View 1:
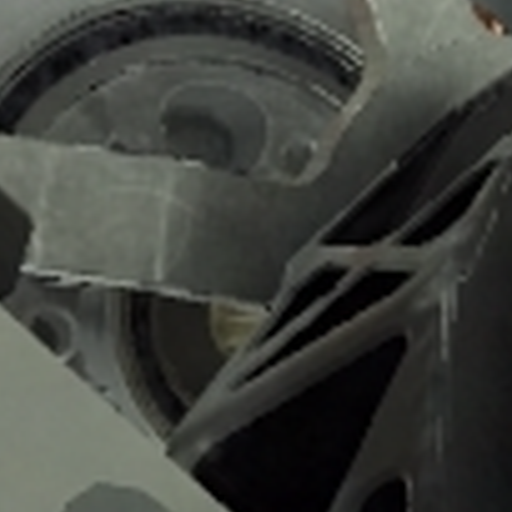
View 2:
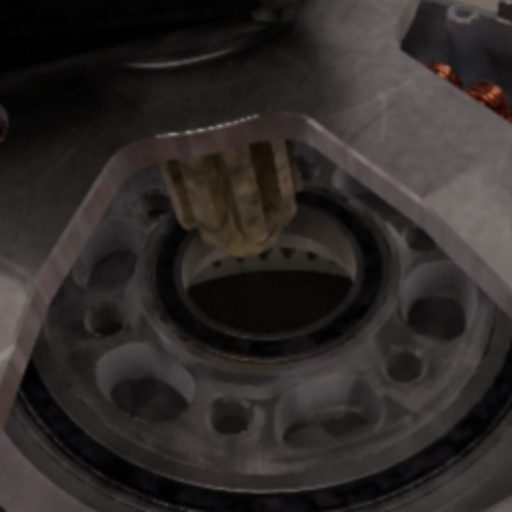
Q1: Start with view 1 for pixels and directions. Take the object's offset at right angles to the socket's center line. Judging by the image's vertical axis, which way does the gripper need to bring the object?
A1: Down
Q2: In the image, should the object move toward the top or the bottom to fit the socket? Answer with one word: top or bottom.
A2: bottom
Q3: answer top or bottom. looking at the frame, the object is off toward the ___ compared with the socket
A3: top
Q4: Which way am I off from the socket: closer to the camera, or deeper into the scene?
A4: Closer to the camera.
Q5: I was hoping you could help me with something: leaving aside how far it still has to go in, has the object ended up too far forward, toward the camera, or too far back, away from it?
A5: forward
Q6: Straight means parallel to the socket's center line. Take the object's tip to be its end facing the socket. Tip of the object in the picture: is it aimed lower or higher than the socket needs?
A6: higher
